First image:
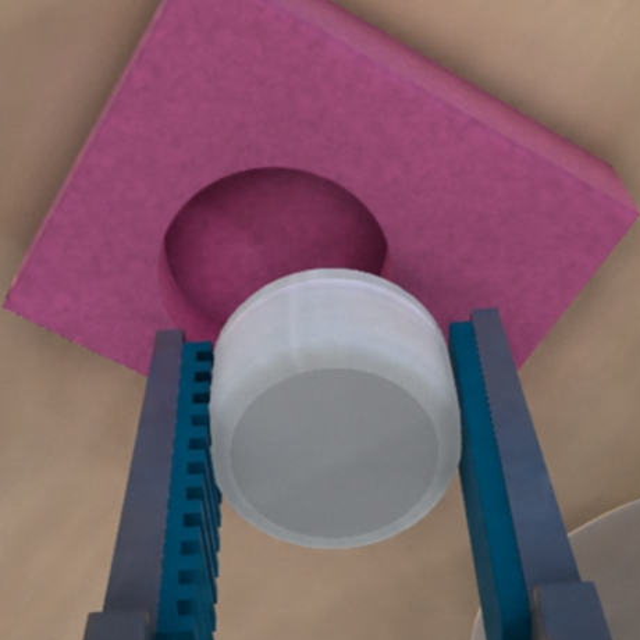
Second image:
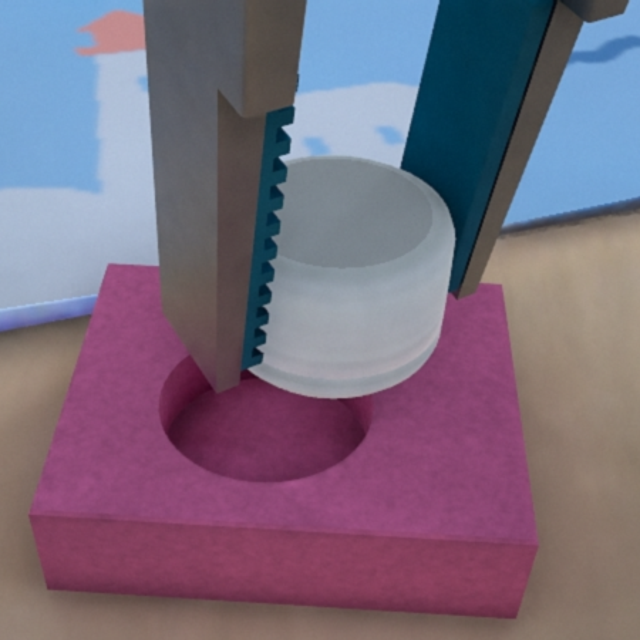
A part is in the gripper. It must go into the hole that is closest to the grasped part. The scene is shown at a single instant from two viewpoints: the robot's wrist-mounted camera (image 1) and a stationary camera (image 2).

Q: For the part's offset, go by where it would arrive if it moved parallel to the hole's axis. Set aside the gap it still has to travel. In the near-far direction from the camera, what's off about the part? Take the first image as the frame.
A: It's too far from the camera.
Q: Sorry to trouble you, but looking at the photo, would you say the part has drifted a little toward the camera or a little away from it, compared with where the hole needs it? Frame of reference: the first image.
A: away
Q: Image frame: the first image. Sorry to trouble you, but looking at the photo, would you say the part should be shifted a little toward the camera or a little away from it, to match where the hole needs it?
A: toward
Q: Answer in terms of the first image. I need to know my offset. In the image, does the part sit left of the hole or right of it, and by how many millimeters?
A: Right of it, 8 mm
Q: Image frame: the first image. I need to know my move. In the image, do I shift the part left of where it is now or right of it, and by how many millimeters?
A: Left of it, 8 mm
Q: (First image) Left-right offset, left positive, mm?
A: -8 mm
